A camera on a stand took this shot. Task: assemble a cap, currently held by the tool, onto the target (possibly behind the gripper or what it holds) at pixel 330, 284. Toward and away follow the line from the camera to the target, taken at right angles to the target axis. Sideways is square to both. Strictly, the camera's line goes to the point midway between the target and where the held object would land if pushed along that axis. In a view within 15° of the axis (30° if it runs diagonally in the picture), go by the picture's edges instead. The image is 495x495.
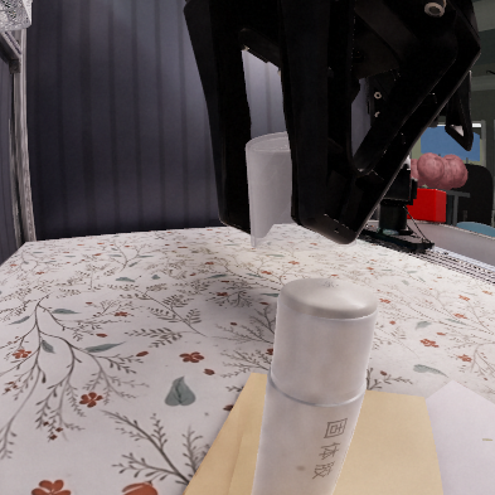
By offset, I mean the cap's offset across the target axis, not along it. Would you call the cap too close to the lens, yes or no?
No
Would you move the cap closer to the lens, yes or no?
Yes
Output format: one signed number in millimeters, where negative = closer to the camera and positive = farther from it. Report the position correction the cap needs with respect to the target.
-9.1
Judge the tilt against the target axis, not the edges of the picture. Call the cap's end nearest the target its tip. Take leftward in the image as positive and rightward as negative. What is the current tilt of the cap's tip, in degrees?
-5.2°
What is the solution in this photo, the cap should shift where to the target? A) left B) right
B
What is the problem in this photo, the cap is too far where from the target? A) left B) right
A
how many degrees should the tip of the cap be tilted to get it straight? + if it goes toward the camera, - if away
-4.1°
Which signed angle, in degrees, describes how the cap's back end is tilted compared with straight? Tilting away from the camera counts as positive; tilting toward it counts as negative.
+4.1°
